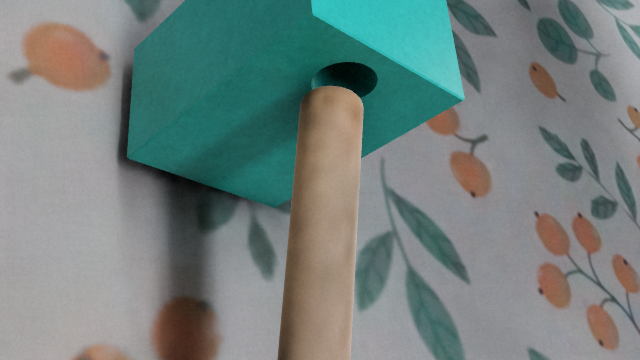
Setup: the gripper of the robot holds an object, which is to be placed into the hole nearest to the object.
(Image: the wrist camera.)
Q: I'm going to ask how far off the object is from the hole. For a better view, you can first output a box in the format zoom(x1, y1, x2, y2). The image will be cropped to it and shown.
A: zoom(180, 0, 480, 300)
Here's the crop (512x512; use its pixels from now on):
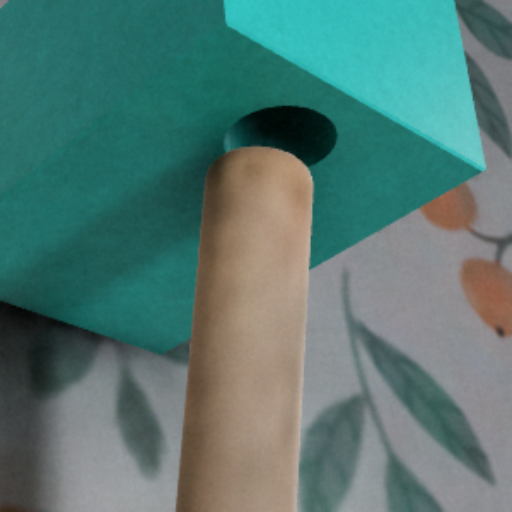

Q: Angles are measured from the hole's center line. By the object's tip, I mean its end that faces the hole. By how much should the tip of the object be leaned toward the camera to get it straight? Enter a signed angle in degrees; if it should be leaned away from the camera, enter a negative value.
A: -6°

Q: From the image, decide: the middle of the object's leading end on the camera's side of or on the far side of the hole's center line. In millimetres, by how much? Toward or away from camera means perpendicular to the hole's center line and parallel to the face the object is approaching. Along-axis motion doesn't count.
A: 1.9 mm to the far side

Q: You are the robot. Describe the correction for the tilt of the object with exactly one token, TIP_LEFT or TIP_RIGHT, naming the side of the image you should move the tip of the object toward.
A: TIP_LEFT
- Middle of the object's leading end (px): (261, 158)
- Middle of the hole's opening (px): (280, 141)
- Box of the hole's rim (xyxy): [224, 105, 337, 173]
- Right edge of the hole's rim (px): (337, 135)
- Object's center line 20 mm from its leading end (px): (252, 282)
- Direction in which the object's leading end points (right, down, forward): [0.07, -0.92, 0.38]
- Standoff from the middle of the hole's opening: 1.3 mm
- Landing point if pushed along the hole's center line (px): (260, 150)
